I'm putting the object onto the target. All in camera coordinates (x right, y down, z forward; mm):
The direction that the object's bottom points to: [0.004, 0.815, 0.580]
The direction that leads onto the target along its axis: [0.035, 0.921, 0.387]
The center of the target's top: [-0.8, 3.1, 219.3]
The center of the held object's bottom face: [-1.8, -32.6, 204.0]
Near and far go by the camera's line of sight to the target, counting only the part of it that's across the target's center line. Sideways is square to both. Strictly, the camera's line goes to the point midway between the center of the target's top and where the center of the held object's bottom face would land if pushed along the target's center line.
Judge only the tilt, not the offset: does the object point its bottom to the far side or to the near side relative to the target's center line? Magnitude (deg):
far side, 13°
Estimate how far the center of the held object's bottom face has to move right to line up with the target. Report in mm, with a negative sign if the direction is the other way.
-0.4
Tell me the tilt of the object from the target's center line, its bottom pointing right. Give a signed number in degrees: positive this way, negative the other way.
-1
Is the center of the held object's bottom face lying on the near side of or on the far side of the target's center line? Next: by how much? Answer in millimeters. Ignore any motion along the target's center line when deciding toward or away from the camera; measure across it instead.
near side, 0.2 mm
